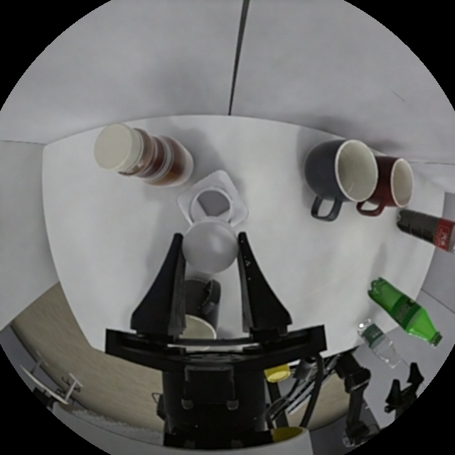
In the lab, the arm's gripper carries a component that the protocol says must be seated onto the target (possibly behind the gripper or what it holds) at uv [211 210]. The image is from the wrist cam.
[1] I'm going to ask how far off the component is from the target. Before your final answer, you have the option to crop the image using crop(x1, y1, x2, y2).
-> crop(130, 160, 290, 320)
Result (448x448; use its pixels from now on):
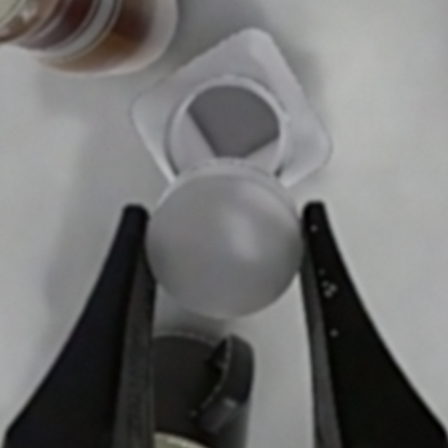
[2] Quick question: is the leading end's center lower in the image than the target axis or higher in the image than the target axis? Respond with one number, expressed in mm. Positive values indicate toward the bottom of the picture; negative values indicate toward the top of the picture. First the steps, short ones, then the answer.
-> Leading end at [227, 228], target at [226, 141]
Gap along the axis ≈ 4.2 mm
Pushed straight on, it lands at [227, 224]
Its miss has a component of 82.6 px toward the bottom of the picture
Scale that way ≈ 3.39 px/mm
Offset = 82.6 / 3.39 = 24.4 mm
So: 24.4
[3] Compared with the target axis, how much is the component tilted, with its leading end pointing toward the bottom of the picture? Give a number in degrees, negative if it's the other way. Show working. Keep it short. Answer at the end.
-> Leading end at [227, 228]
10 mm back along its center line: [225, 241]
If it were straight, that would be at [225, 241]
The difference has a component of 0.9 px toward the bottom of the picture
At about 3.52 px/mm, that's 0.9 / 3.52 = 0.3 mm
Its rear end leans asin(0.3 / 10) = 2° that way, so its leading end points toward the top of the picture
So: -2
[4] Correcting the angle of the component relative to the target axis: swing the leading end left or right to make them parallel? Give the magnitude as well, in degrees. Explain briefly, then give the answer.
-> Leading end at [227, 228]
10 mm back along its center line: [225, 241]
If it were straight, that would be at [225, 241]
The difference has a component of 0.2 px left
At about 3.75 px/mm, that's 0.2 / 3.75 = 0.1 mm
Its rear end leans asin(0.1 / 10) = 1° that way, so its leading end points right
So: 1 degree left
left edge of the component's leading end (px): [156, 229]
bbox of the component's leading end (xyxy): [156, 158, 299, 292]
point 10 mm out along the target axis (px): [224, 147]
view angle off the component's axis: 21 degrees
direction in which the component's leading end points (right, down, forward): [-0.04, -0.27, 0.96]
